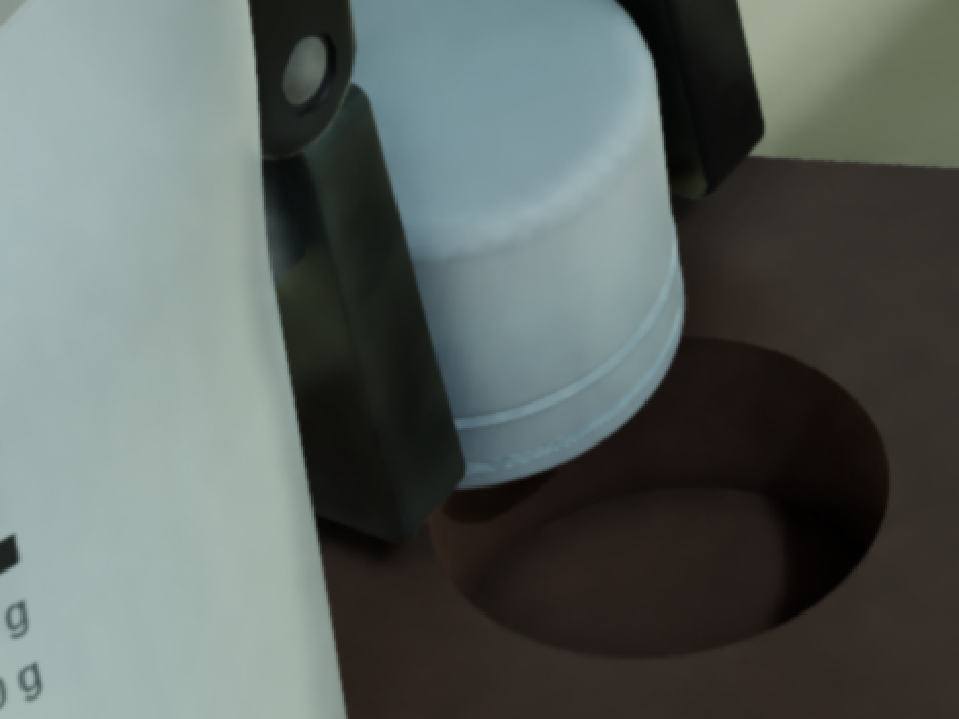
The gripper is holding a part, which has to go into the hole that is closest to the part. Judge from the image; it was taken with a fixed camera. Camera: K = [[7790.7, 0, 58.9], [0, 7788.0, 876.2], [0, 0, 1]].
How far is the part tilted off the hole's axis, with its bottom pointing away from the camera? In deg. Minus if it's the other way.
5
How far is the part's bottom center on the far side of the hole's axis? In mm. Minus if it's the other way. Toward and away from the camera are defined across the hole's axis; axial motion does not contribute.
18.2
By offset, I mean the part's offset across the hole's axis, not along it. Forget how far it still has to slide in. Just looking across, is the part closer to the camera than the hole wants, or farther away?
farther away
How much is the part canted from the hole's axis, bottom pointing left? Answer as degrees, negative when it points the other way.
-1
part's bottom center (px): x=466, y=328
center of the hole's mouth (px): x=657, y=494
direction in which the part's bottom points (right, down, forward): [0.16, 0.64, 0.76]
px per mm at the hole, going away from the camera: 9.8
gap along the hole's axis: 1.5 mm
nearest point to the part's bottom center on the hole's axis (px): x=655, y=478
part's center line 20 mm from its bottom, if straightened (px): x=435, y=109
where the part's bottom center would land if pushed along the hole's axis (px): x=468, y=344
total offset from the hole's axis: 21.6 mm
